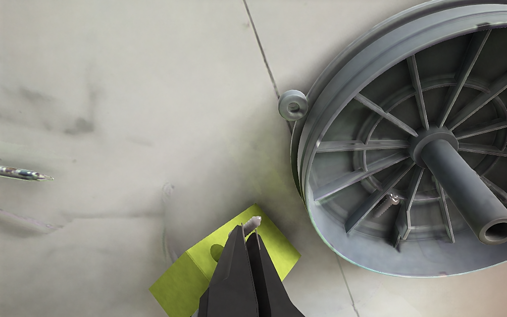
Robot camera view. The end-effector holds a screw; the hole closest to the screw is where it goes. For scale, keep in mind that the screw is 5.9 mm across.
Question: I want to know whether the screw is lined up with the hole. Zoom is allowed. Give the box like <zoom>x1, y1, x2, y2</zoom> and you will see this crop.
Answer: <zoom>160, 197, 280, 317</zoom>
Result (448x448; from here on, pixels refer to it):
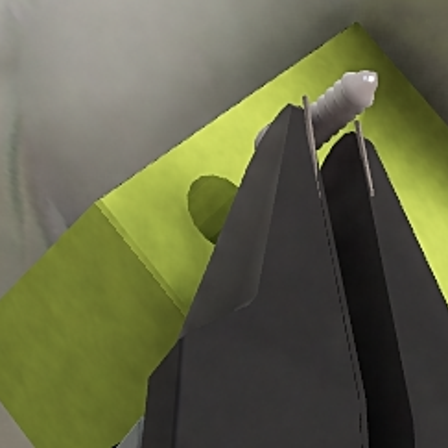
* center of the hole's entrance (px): (223, 212)
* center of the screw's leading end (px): (275, 161)
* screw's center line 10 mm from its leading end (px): (340, 105)
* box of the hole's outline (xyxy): [187, 174, 258, 252]
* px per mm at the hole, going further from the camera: 7.0
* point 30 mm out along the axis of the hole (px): (413, 34)
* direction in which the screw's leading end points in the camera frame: [-0.59, 0.61, 0.53]
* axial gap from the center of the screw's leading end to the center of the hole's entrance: 13.6 mm
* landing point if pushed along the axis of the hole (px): (193, 239)
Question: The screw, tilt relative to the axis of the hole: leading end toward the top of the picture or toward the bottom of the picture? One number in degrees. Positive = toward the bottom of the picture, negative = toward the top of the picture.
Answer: -1.3
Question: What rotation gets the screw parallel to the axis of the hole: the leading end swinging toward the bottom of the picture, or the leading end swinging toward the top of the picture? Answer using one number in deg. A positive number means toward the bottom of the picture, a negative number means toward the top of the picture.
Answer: 1.3
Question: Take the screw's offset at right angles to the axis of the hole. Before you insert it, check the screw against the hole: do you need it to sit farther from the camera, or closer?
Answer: Farther
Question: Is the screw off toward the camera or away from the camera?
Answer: toward the camera
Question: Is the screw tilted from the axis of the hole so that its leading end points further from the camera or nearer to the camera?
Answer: further
